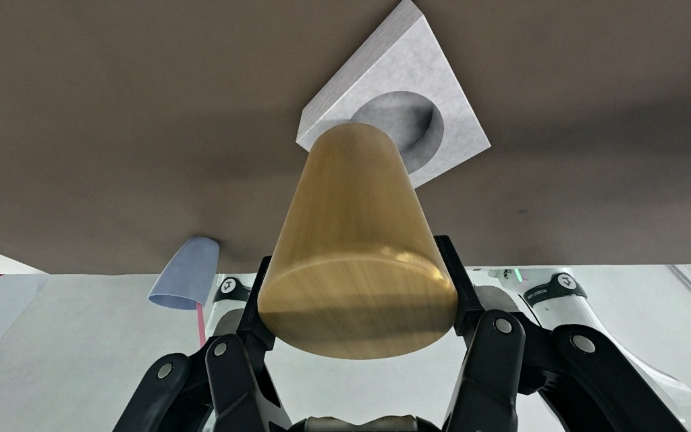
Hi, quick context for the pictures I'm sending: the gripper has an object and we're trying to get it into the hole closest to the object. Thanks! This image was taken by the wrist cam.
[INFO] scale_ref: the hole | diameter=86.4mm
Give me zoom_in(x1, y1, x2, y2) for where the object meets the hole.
zoom_in(190, 0, 570, 380)
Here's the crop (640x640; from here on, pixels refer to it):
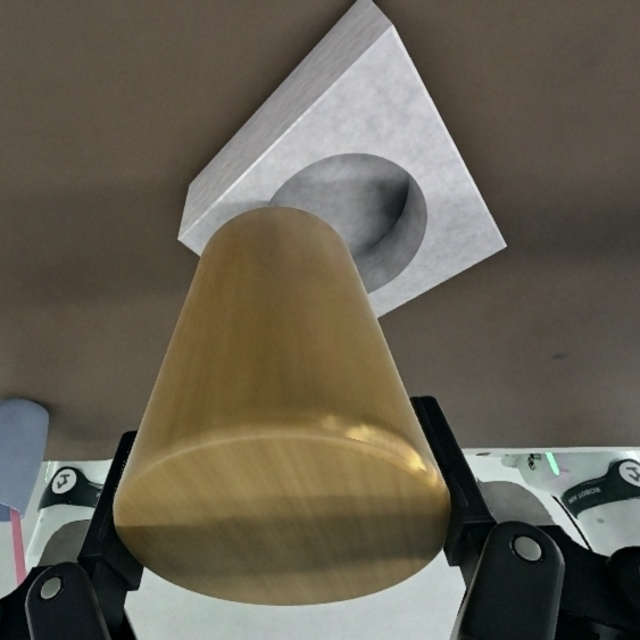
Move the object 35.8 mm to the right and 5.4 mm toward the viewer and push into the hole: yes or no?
No. Tilt the object's tail end 13.5° away from the viewer, pivoting on its leading end. Then make that move, and push it straight in.
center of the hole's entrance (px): (340, 240)
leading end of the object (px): (275, 286)
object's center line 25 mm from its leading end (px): (276, 312)
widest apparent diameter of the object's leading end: 157 px
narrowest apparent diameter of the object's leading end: 144 px
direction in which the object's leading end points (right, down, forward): [0.02, -0.63, 0.78]
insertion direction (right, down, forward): [-0.01, -0.79, 0.61]
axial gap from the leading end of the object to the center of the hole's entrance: 21.6 mm
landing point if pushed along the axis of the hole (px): (274, 260)
